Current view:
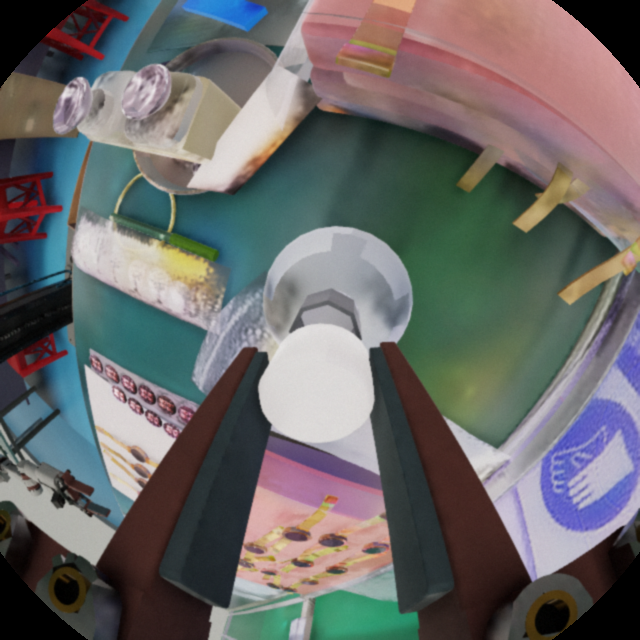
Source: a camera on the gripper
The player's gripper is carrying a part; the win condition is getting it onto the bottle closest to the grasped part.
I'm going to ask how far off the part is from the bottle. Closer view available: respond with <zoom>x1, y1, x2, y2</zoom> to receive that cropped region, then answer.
<zoom>210, 250, 400, 440</zoom>
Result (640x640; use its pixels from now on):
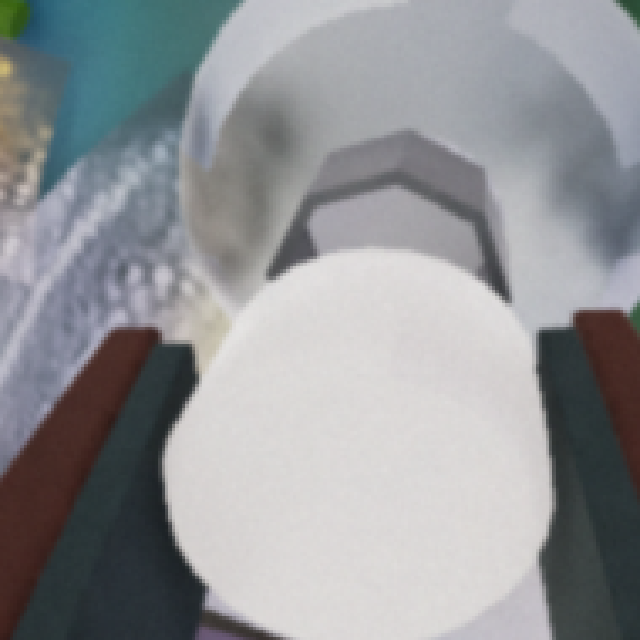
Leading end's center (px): (377, 397)
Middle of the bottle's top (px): (389, 287)
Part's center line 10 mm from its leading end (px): (372, 465)
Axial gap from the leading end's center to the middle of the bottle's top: 11.2 mm
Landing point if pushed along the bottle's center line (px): (389, 338)

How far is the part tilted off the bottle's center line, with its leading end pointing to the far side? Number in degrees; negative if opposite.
-0.3

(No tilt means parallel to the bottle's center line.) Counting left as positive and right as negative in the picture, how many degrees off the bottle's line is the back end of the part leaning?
-4.0°

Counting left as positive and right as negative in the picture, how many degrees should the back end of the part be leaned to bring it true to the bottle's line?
4.0°

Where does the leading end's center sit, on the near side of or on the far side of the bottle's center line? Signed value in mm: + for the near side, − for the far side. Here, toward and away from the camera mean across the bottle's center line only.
-5.3

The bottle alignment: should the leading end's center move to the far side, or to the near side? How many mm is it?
5.3 mm to the near side
